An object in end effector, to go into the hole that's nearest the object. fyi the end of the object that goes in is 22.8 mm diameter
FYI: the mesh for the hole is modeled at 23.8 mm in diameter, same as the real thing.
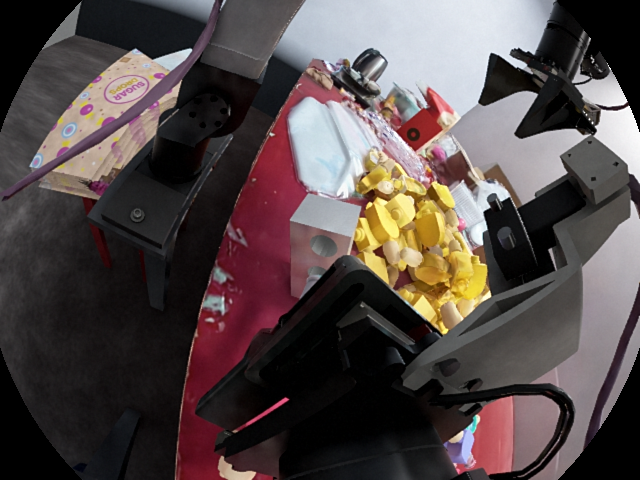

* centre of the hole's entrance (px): (319, 275)
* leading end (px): (319, 282)
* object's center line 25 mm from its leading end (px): (310, 305)
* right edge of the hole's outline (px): (331, 279)
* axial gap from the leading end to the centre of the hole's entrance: 12.6 mm
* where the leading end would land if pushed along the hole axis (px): (324, 272)
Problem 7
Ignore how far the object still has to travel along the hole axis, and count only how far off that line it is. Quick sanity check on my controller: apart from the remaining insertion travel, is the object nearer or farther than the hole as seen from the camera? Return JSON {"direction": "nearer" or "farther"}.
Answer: {"direction": "nearer"}
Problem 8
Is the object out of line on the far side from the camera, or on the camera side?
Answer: On the camera side, 6.3 mm.
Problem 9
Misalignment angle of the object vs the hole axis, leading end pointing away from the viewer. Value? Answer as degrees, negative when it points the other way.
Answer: 0
